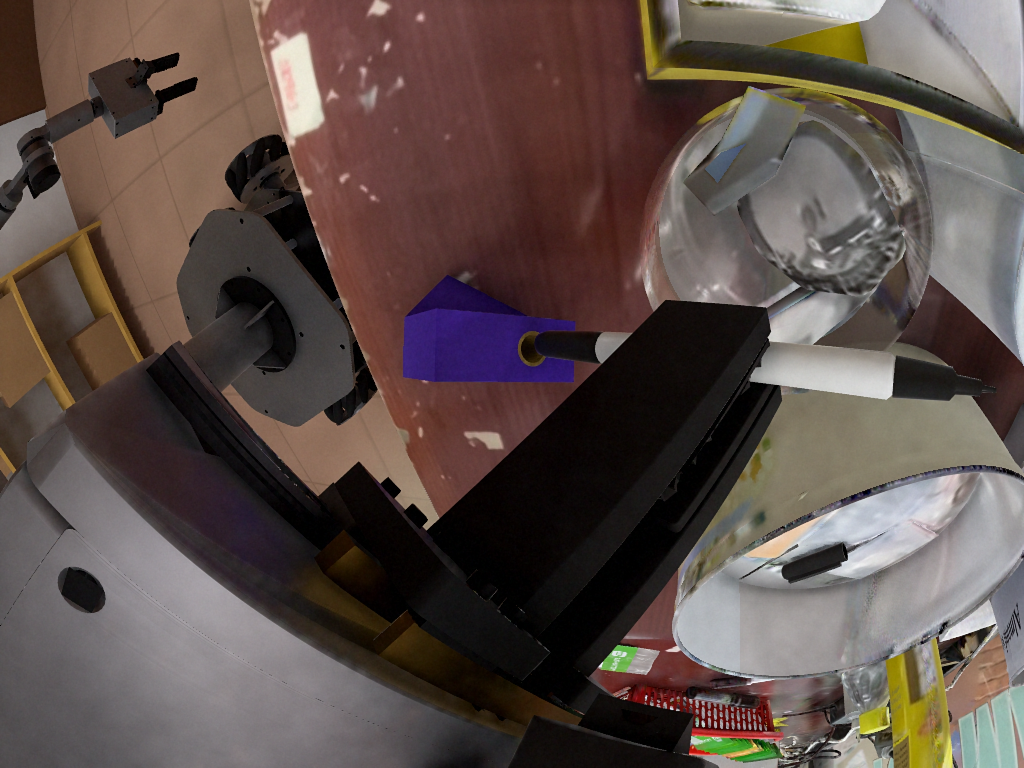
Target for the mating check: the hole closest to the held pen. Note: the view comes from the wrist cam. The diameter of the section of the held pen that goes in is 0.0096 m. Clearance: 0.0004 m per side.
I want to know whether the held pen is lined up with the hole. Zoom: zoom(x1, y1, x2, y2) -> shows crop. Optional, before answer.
zoom(470, 230, 640, 400)
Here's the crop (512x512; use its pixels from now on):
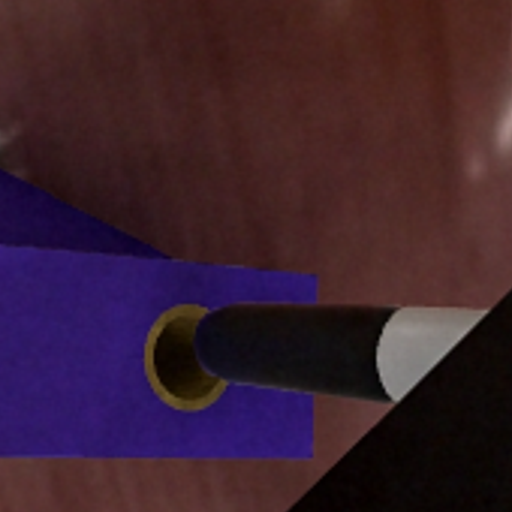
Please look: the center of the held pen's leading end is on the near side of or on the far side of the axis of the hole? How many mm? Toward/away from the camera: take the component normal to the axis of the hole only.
near side, 2.8 mm
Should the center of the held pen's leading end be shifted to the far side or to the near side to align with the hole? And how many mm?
far side, 2.8 mm
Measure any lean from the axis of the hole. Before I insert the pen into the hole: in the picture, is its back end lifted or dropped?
Dropped
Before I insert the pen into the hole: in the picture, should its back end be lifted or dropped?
Lifted
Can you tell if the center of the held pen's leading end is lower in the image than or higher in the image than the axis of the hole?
higher
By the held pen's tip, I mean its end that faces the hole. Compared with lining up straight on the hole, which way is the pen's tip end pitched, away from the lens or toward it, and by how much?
Toward the lens, 7°
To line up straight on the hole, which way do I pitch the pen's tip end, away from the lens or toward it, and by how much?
Away from the lens, 7°
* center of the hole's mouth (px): (189, 357)
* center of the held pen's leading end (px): (213, 341)
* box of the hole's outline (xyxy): [153, 314, 224, 400]
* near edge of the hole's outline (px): (153, 358)
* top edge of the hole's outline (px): (188, 314)
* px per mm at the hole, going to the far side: 6.8
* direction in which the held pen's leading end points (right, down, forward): [-0.62, -0.11, 0.78]
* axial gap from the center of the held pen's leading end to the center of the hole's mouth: 9.2 mm
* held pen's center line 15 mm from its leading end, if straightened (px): (294, 339)
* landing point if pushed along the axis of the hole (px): (170, 343)
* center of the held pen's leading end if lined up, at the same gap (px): (233, 356)
